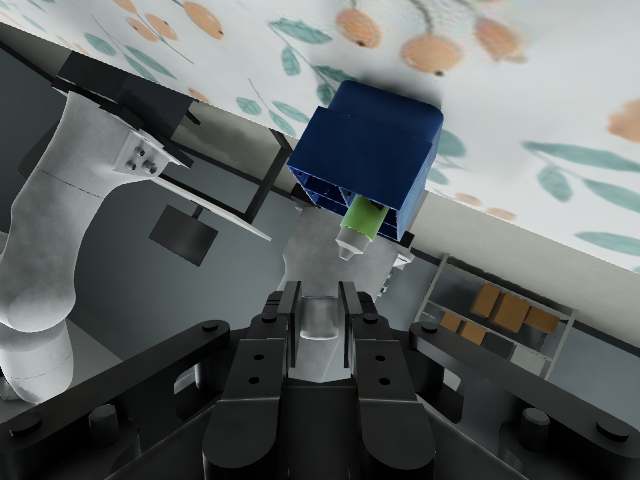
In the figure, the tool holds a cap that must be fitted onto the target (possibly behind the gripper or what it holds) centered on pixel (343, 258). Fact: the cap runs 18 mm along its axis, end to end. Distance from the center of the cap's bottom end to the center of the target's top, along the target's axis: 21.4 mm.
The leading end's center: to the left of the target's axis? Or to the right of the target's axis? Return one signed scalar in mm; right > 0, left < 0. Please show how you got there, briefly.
Leading end at (319, 296), target at (343, 258)
Gap along the axis ≈ 21.4 mm
Pushed straight on, it lands at (340, 256)
Its miss has a component of 3.5 px left
Scale that way ≈ 2.08 px/mm
Offset = 3.5 / 2.08 = 1.7 mm
Answer: -1.7
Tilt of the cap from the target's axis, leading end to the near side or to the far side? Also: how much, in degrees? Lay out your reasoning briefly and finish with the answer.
If it were straight, the cap would be seen about 93° from end-on
It's seen about 93° from end-on
Its back end leans 93 - 93 = 0°
Answer: 0°
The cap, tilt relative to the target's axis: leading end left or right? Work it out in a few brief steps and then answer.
Leading end at (319, 296)
10 mm back along its center line: (319, 318)
If it were straight, that would be at (309, 315)
The difference has a component of 9.7 px right
At about 2.14 px/mm, that's 9.7 / 2.14 = 4.5 mm
Its back end leans asin(4.5 / 10) = 27° that way, so its leading end points left
Answer: left
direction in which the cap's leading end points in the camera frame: [0.01, -0.99, 0.11]
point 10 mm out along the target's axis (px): (333, 276)
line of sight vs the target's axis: 85°
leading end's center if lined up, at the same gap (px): (322, 298)
